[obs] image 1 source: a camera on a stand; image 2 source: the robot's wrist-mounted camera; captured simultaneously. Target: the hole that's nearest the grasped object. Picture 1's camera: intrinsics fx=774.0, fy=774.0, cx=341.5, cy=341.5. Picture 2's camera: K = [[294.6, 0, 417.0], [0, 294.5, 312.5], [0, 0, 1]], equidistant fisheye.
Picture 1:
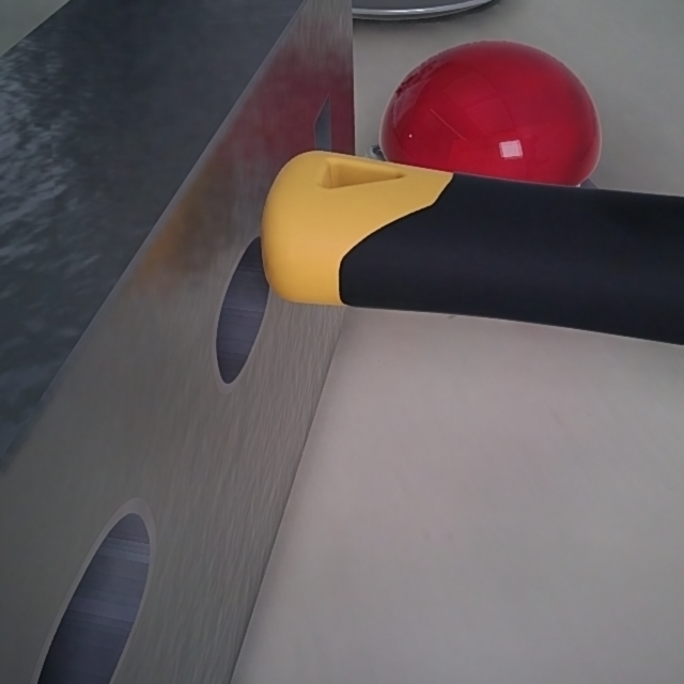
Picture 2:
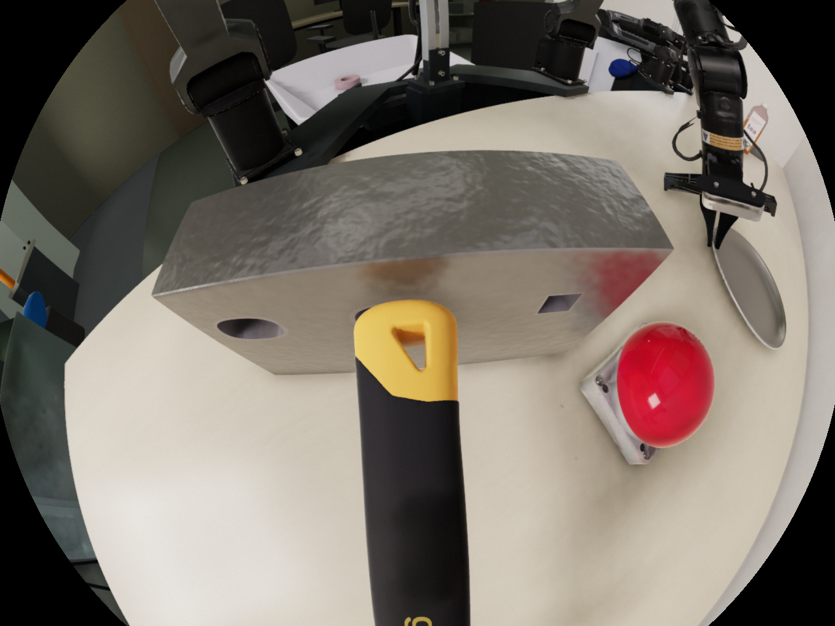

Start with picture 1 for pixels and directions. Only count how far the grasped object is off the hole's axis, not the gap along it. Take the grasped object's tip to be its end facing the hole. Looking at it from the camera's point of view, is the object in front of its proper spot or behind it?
front
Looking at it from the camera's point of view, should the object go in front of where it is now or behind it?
behind
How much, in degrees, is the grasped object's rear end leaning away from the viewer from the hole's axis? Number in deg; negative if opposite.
1
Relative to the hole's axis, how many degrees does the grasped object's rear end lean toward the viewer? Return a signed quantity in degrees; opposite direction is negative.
-1
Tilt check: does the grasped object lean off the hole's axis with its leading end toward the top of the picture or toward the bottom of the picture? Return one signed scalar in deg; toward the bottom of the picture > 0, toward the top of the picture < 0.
0
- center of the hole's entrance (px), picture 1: (245, 307)
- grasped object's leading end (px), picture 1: (272, 221)
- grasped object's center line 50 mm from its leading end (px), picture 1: (521, 247)
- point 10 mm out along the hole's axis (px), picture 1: (289, 313)
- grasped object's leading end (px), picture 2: (404, 309)
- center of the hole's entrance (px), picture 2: (397, 317)
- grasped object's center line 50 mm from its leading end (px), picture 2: (413, 452)
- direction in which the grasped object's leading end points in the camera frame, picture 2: [-0.07, -0.90, 0.43]
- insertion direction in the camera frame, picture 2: [-0.06, -0.90, 0.44]
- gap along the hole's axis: 0.68 cm
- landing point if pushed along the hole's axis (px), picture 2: (403, 293)
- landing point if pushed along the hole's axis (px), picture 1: (240, 218)
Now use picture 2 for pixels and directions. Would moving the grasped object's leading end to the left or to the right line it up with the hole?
left
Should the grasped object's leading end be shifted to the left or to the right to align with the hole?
left
